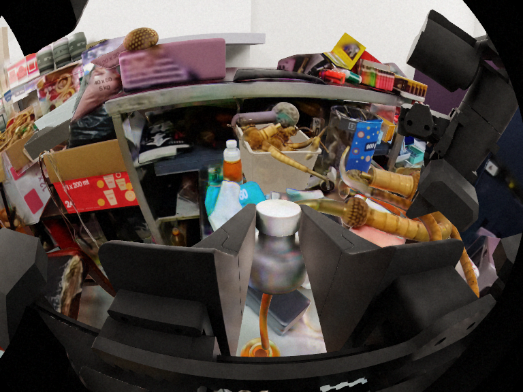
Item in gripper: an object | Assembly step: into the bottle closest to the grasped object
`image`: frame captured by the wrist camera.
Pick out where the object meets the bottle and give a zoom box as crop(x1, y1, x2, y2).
crop(200, 290, 300, 390)
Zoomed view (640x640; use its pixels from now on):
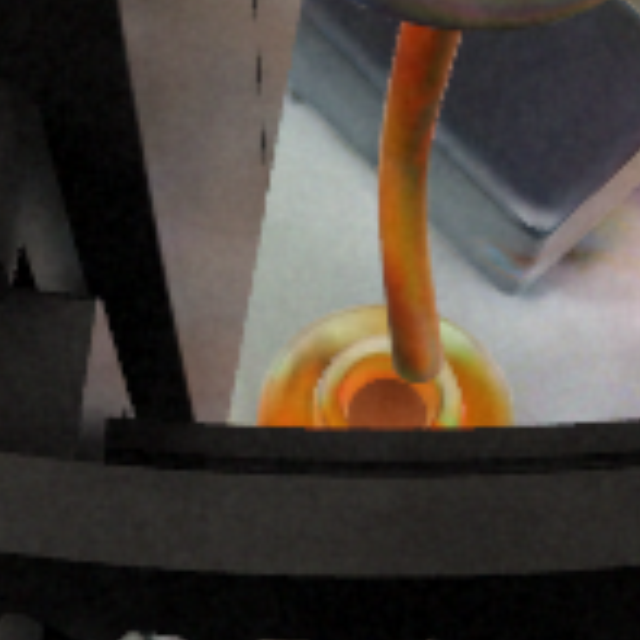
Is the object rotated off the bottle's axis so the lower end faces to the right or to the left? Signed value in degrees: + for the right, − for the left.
0.0
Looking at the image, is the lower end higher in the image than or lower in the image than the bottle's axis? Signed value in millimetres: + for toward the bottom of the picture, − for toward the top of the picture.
0.3
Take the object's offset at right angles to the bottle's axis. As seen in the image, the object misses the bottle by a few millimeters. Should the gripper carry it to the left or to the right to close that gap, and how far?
To the left, 2.9 mm
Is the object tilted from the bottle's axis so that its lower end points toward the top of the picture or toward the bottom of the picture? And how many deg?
Down, 17.3°
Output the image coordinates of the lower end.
(417,365)
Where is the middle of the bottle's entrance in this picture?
(390,396)
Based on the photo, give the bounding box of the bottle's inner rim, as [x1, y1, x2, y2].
[340, 351, 440, 441]
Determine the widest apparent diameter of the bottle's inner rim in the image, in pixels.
100 px
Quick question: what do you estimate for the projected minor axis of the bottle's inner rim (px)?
89 px
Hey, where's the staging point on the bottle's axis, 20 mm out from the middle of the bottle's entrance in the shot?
(394,369)
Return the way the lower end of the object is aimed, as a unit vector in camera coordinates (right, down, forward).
[-0.03, 0.94, 0.35]
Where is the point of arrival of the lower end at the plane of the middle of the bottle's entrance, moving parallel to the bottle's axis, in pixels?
(410,398)
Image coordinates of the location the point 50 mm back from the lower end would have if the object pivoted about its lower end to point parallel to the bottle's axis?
(439,264)
